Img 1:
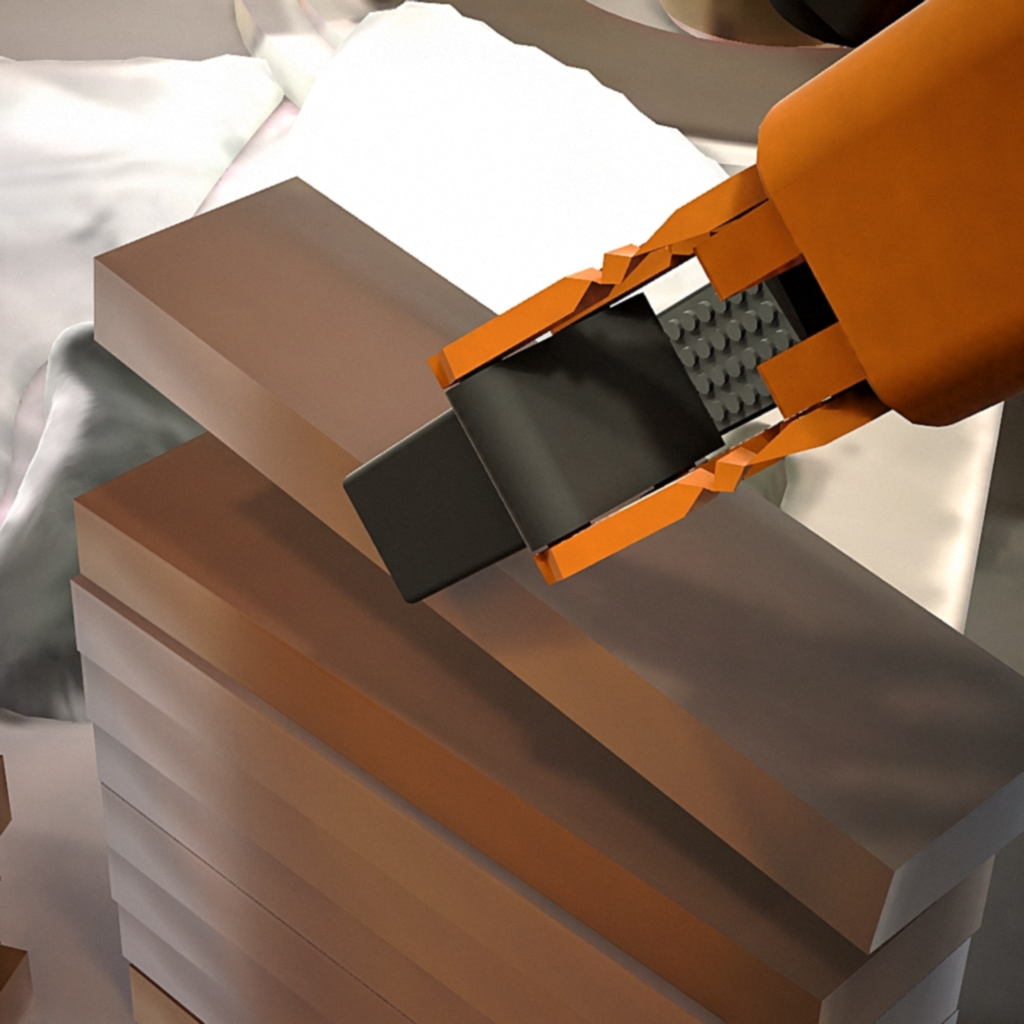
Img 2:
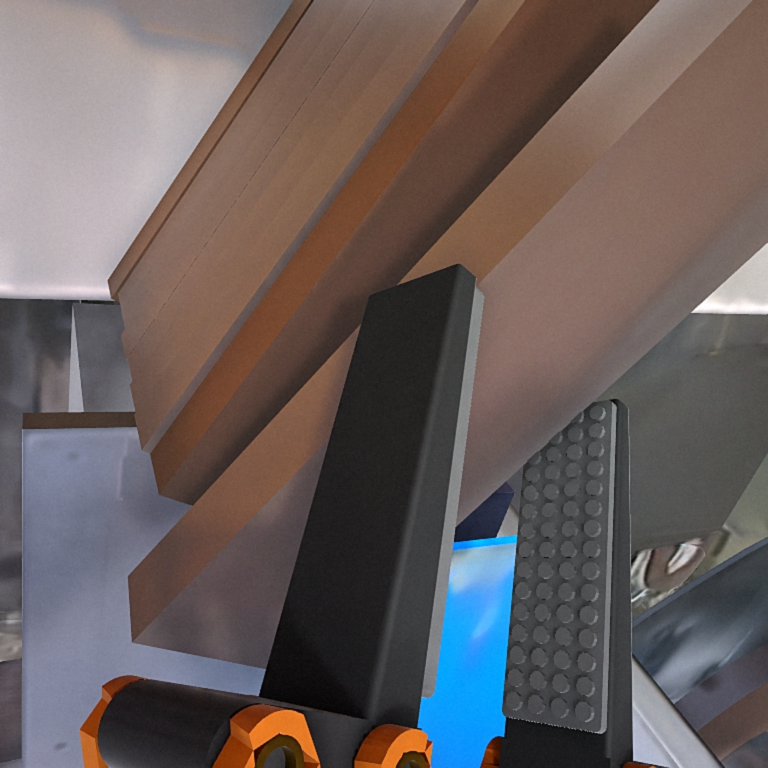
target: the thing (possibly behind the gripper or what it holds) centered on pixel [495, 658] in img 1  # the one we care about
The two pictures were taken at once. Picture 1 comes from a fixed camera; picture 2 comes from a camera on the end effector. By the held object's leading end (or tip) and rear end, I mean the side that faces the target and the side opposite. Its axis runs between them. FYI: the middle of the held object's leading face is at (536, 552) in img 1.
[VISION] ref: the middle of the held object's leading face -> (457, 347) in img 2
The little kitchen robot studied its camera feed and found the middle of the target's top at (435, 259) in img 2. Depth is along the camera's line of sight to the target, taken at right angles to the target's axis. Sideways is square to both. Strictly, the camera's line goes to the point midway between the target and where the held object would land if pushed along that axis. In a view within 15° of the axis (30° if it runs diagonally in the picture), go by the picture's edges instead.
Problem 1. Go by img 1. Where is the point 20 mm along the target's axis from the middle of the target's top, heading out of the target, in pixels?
(498, 566)

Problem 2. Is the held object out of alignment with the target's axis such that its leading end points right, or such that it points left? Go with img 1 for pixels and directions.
Left

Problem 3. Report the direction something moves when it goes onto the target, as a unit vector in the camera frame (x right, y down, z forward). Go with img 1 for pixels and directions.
[-0.03, 0.81, 0.59]

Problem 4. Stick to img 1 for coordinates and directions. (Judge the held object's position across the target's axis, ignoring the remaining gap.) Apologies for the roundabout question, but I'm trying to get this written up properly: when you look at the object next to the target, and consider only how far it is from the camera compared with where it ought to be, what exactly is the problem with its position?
It's too close to the camera

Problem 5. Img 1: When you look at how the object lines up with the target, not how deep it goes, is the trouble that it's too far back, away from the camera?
No

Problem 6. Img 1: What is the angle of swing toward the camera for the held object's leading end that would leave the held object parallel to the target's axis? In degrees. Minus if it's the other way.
4

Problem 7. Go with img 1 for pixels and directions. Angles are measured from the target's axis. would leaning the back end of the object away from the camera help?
yes

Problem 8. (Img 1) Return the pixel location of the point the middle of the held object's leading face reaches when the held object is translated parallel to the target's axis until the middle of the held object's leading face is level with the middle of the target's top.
(530, 694)

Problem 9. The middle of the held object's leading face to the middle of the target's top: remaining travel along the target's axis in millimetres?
29.8 mm

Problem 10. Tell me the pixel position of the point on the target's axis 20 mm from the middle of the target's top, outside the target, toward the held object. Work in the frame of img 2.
(474, 293)

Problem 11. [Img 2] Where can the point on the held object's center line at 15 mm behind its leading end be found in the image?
(488, 389)

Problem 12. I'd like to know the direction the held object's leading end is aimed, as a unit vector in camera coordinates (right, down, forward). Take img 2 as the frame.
[-0.32, -0.60, 0.74]

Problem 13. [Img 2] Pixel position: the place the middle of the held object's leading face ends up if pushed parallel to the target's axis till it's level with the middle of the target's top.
(401, 289)

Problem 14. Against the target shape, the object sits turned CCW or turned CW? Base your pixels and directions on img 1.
CW

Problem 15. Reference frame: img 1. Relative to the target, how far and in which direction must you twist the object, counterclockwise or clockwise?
Twist it 2° counterclockwise.

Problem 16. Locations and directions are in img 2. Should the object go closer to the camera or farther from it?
Farther

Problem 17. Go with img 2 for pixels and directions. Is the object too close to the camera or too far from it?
Too close
